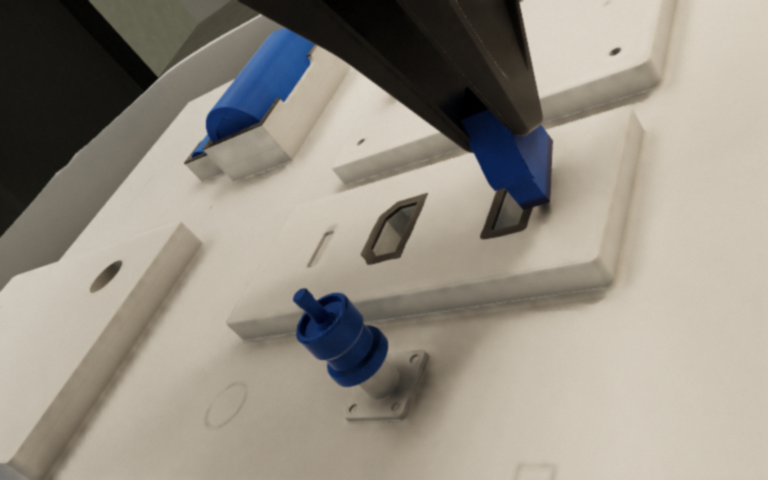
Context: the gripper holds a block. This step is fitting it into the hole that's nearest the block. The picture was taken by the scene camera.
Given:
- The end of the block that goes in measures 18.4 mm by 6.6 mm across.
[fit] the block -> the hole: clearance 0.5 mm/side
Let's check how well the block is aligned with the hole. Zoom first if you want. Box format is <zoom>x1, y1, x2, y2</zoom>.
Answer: <zoom>450, 40, 670, 260</zoom>
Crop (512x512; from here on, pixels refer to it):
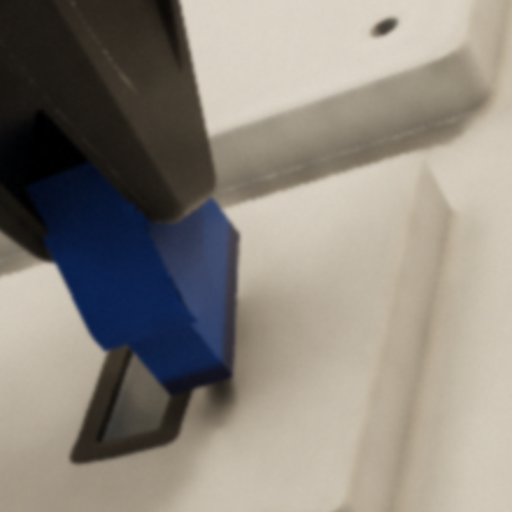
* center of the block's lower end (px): (205, 313)
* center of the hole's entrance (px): (149, 368)
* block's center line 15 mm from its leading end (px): (129, 214)
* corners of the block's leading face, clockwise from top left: (180, 254), (240, 233), (233, 377), (169, 396)
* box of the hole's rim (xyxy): [93, 295, 203, 443]
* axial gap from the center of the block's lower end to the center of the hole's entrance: 4 mm
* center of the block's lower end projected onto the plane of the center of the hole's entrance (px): (226, 346)
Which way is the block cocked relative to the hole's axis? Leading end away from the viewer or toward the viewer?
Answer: away
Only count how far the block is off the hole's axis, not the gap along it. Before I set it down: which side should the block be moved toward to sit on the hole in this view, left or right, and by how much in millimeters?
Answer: Left, 7 millimeters
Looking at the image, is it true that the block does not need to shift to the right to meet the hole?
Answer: Yes
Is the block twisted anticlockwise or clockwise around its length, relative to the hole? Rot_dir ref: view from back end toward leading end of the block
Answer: anticlockwise
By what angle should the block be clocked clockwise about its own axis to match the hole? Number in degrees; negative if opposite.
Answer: 5.7
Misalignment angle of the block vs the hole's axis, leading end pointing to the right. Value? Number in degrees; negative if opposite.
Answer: 3.9
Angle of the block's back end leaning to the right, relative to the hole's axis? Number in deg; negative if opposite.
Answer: -3.9
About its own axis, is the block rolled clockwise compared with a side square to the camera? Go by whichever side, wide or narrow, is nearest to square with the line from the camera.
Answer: yes
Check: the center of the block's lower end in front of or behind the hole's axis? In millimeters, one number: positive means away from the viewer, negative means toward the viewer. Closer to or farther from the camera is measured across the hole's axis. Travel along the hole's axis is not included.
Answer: -4
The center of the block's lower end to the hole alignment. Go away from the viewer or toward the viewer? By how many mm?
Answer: 4 mm away
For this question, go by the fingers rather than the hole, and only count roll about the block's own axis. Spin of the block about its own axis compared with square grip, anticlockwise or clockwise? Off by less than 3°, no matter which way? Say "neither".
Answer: neither
